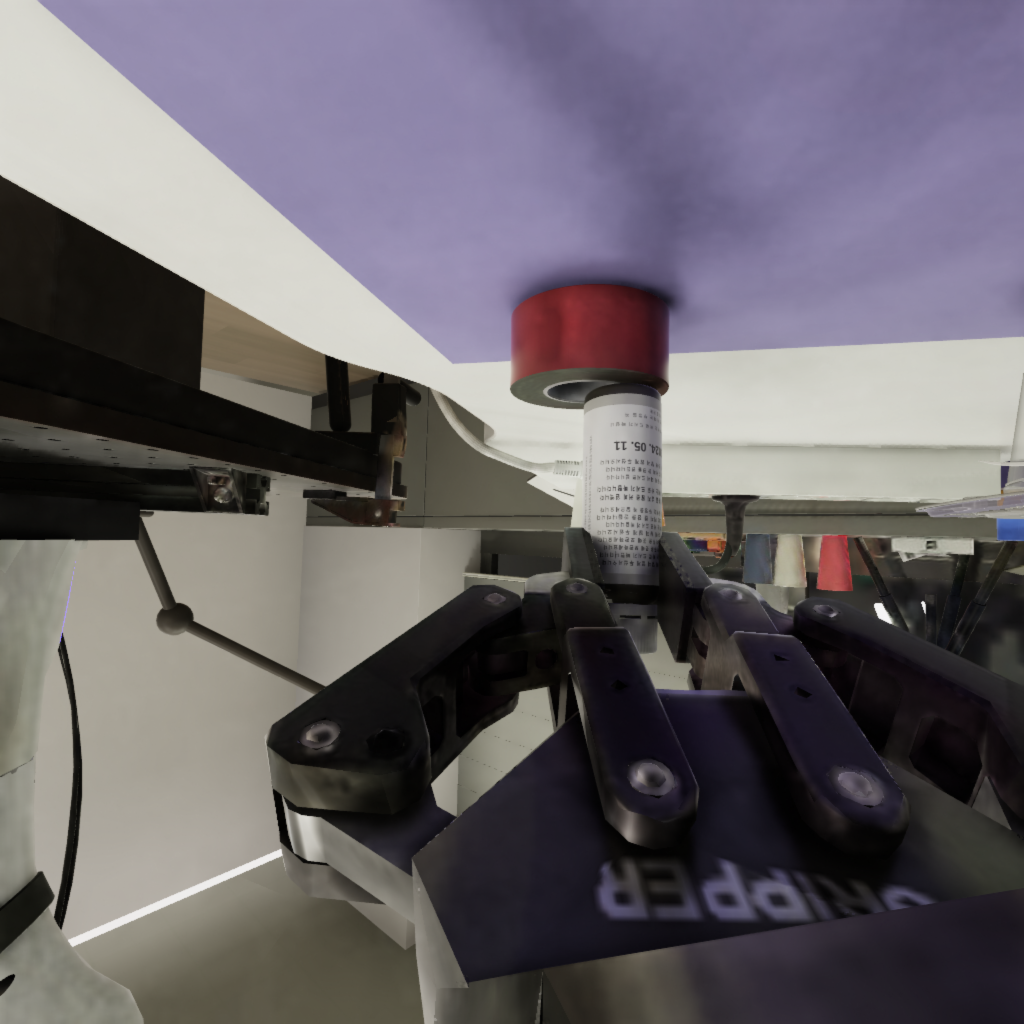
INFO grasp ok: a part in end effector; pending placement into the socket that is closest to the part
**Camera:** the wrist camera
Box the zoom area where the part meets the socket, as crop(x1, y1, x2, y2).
crop(360, 250, 800, 690)
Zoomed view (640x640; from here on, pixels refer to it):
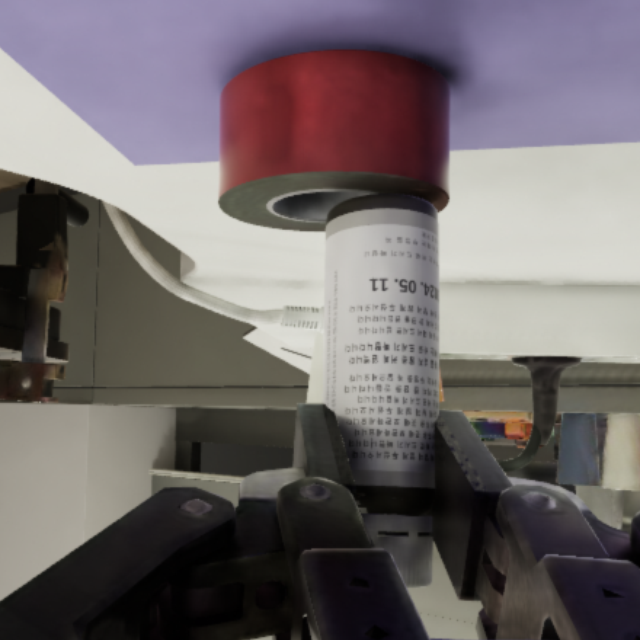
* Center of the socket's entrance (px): (331, 207)
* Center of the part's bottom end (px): (381, 211)
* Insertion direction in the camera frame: [0.03, -1.00, 0.04]
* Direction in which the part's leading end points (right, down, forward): [0.04, -0.99, 0.14]
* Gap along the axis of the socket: 0.003 m
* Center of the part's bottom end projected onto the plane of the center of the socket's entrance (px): (381, 197)
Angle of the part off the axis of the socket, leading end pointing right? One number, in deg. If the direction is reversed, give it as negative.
0
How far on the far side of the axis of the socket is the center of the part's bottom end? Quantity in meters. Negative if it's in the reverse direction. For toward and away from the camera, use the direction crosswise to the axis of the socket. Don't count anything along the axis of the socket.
-0.008
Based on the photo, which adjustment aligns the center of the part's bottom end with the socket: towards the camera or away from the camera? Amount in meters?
Away, 0.008 m
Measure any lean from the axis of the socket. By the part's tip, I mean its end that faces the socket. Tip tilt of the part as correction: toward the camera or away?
As correction, the tip should be tilted 6° toward the camera.
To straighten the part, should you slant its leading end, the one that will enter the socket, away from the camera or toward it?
toward
